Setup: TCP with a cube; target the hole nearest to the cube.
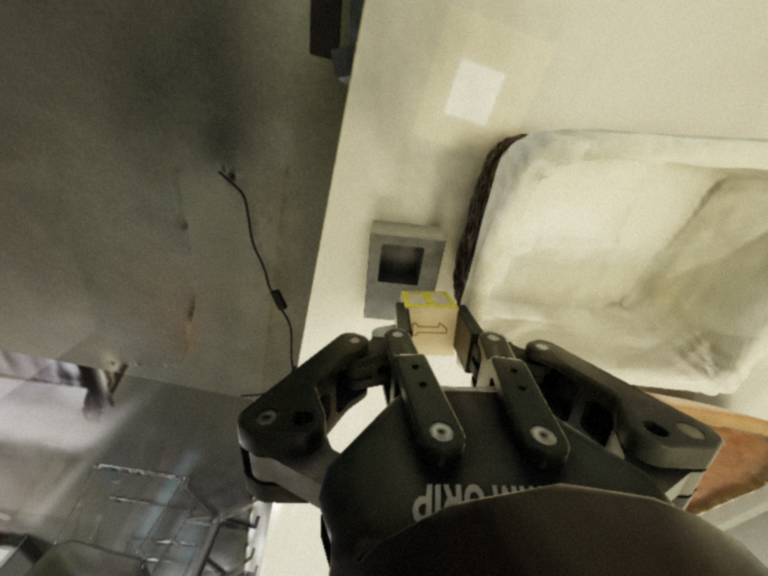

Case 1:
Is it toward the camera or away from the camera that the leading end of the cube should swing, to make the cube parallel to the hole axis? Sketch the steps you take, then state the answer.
Leading end at (422, 312)
30 mm back along its center line: (429, 332)
If it were straight, that would be at (427, 343)
The difference has a component of 9.5 px toward the camera
At about 1.35 px/mm, that's 9.5 / 1.35 = 7.0 mm
Its back end leans asin(7.0 / 30) = 13° that way, so its leading end points away from the camera
Answer: Toward
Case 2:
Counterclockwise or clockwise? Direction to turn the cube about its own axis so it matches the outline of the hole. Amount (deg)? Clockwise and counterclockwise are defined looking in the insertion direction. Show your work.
Across its leading end, its midline runs from (400, 312) to (445, 313)
Matched to the hole, that would run from (400, 310) to (445, 314)
So it's rolled about 5° counterclockwise
Answer: Clockwise, 5°
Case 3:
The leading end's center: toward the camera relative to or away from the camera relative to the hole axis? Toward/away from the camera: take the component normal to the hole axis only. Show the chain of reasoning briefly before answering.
Leading end at (422, 312), hole at (400, 265)
Gap along the axis ≈ 37.2 mm
Pushed straight in, it lands at (418, 284)
Its miss has a component of 20.9 px away from the camera
Scale that way ≈ 1.16 px/mm
Offset = 20.9 / 1.16 = 18.0 mm
Answer: Away
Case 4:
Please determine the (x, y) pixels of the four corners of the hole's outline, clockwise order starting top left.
(381, 243), (424, 248), (417, 285), (377, 281)
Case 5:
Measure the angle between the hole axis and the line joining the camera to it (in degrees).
26°
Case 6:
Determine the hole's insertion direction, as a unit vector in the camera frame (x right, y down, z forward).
[0.03, -0.51, 0.86]
